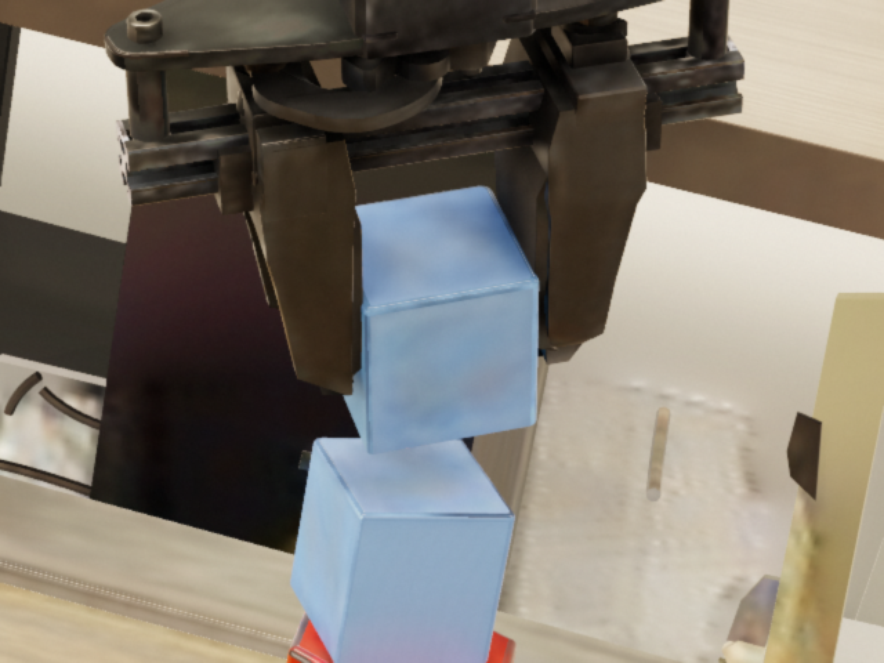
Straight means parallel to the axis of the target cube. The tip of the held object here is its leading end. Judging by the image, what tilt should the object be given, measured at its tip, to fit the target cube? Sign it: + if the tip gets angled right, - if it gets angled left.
-9°
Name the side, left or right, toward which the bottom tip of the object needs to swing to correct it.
left
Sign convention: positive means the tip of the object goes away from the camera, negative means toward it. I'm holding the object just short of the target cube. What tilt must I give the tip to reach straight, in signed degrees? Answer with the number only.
-15
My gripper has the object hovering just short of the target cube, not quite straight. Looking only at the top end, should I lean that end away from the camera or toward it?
Away from the camera.
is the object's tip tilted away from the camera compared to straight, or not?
yes
